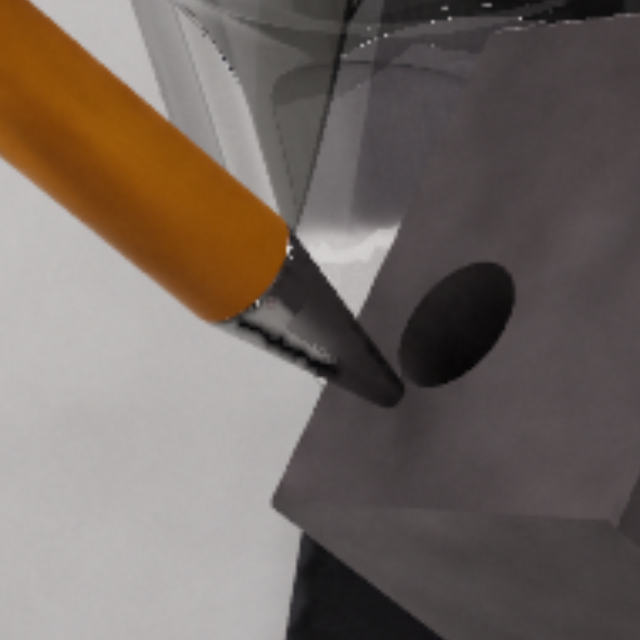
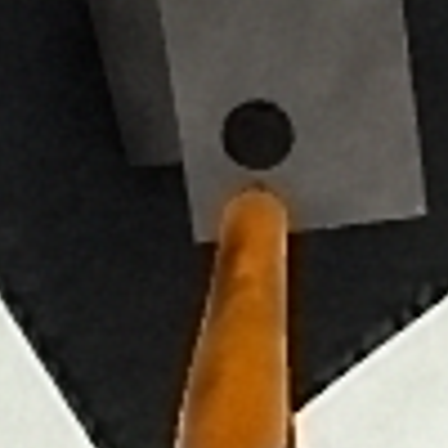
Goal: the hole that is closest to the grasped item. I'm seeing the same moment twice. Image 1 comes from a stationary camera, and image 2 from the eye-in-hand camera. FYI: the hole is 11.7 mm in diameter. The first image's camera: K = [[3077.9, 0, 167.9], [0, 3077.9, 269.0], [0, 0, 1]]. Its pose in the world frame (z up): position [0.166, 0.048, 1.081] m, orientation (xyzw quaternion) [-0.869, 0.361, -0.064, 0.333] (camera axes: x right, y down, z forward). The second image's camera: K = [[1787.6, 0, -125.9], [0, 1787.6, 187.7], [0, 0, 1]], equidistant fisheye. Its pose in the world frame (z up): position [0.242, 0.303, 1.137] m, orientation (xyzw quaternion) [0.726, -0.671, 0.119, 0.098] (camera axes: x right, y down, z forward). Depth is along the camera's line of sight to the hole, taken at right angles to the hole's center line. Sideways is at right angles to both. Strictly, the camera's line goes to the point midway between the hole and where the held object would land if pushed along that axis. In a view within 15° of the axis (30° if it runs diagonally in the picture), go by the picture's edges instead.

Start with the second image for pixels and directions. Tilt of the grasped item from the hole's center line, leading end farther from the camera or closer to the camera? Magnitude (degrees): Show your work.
Leading end at [258, 186]
50 mm back along its center line: [249, 294]
If it were straight, that would be at [251, 297]
The difference has a component of 2.9 px closer to the camera
At about 6.97 px/mm, that's 2.9 / 6.97 = 0.4 mm
Its rear end leans asin(0.4 / 50) = 0° that way
Final answer: 0 deg

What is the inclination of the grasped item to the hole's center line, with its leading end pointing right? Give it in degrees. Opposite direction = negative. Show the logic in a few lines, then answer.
Leading end at [258, 186]
50 mm back along its center line: [249, 294]
If it were straight, that would be at [251, 297]
The difference has a component of 2.6 px left
At about 7.41 px/mm, that's 2.6 / 7.41 = 0.4 mm
Its rear end leans asin(0.4 / 50) = 0° that way
Final answer: 0

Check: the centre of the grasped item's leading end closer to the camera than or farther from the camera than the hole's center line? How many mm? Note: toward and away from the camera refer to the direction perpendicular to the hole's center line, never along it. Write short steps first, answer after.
The second image: leading end at [258, 186], hole at [257, 135]
The first image: leading end at [394, 396], hole at [456, 323]
Let g be the gap along the axis, d the offset away from the second image's camera, and s the offset to the right in the second image
s ≈ 0.6 mm
In the second image it looks 8.1 mm out along the axis: 0.27 g + 0.96 d = 8.1
In the first image it looks -0.1 mm out along the axis: 0.82 g - 0.15 d - 0.55 s = -0.1
Solving: g = 1.7 mm, d = 7.9 mm
Final answer: 7.9 mm farther

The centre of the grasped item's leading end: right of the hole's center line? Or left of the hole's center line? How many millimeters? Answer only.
0.6 mm right
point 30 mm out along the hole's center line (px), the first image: [202, 108]
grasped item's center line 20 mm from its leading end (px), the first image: [224, 255]
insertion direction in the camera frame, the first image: [0.67, 0.54, 0.50]
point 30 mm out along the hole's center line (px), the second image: [254, 192]
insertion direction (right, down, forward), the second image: [0.22, -0.30, 0.93]
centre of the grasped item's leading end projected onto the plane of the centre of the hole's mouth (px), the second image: [258, 182]
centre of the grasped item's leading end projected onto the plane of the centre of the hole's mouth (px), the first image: [409, 408]
